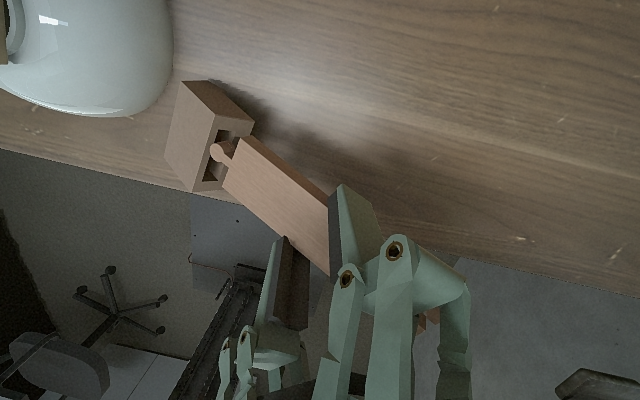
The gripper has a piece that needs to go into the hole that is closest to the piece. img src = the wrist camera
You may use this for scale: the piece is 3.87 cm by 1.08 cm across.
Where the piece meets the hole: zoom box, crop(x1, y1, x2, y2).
crop(140, 20, 370, 250)
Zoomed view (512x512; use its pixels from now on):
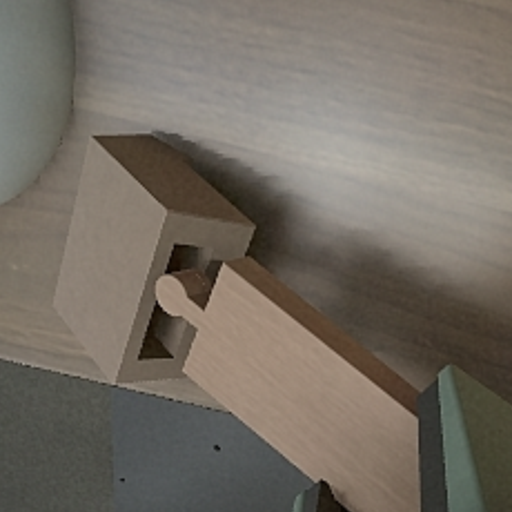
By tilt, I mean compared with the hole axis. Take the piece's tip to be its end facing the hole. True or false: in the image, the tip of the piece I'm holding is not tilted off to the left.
False
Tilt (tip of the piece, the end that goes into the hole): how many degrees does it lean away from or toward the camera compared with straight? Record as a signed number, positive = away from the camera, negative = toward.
-16°
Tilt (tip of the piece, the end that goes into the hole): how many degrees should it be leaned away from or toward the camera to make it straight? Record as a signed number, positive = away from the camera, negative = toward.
16°
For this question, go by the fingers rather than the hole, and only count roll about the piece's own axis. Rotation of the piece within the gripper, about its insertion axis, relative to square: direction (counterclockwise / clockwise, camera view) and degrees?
counterclockwise, 2°
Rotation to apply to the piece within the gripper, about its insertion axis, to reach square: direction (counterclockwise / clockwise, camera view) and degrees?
clockwise, 2°
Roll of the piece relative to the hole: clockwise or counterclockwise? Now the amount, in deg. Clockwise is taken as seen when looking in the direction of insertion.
Counterclockwise, 5°
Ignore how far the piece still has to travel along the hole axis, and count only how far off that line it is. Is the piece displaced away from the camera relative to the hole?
No
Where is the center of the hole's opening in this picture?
(174, 305)
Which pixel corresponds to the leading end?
(170, 280)
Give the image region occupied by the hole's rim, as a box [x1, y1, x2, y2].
[136, 243, 213, 360]
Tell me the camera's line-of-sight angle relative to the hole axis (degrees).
45°
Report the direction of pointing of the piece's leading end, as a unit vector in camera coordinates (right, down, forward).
[-0.78, -0.62, 0.10]
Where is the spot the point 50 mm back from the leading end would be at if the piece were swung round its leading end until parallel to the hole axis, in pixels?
(272, 388)
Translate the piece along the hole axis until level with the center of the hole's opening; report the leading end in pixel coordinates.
(165, 274)
